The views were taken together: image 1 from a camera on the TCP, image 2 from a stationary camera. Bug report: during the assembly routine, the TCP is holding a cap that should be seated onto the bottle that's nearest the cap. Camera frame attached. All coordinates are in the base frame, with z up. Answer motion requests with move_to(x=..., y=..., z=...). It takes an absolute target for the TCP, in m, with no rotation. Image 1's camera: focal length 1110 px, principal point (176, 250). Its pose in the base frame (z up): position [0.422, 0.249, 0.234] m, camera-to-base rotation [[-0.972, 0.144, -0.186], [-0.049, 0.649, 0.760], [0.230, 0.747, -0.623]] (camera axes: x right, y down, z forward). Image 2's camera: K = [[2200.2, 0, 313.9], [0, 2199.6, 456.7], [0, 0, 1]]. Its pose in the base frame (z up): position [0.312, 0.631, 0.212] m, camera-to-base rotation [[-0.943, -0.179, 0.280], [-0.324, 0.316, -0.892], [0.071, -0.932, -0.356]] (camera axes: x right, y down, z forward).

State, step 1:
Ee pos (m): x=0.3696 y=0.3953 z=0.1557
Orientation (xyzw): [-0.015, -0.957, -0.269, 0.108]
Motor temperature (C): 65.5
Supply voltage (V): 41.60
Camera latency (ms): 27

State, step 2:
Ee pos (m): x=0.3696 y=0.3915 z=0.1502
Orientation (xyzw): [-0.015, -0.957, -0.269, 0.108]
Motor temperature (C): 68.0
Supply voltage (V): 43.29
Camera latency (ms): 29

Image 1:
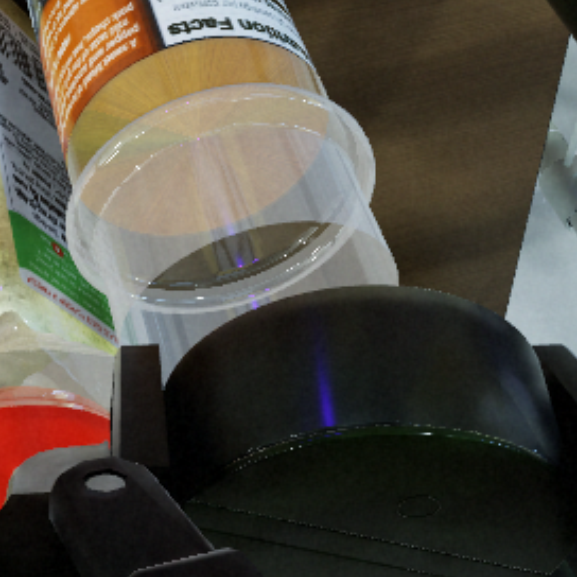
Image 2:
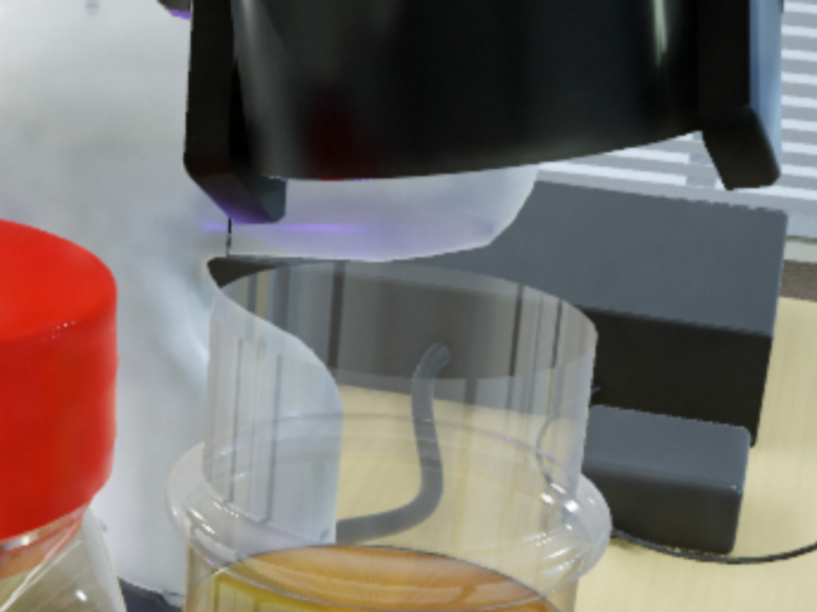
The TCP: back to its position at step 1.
move_to(x=0.3696, y=0.3953, z=0.1557)
